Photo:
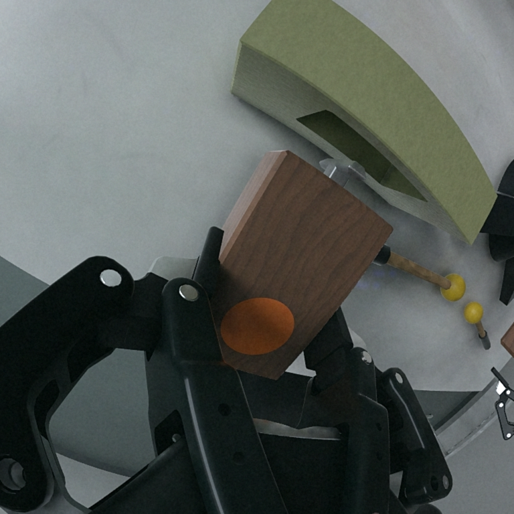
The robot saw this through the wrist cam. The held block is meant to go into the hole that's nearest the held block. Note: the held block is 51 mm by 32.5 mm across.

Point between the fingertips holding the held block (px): (264, 268)
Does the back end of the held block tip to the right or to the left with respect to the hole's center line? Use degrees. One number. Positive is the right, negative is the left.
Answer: 0
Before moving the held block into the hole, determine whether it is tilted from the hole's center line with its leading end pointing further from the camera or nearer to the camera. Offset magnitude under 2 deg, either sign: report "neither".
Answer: neither
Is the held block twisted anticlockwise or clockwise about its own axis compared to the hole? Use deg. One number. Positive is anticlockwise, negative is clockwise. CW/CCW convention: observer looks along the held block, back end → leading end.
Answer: 2
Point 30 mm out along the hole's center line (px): (322, 220)
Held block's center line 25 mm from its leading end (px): (310, 216)
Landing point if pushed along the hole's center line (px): (352, 149)
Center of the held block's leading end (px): (344, 162)
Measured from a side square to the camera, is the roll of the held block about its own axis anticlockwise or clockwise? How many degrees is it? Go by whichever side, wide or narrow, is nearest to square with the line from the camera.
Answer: 24 deg clockwise
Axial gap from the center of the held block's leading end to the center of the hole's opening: 0.0060 m
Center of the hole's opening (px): (362, 156)
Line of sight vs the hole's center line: 76 deg
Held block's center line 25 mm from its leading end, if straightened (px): (310, 216)
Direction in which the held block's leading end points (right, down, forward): [0.50, -0.82, -0.28]
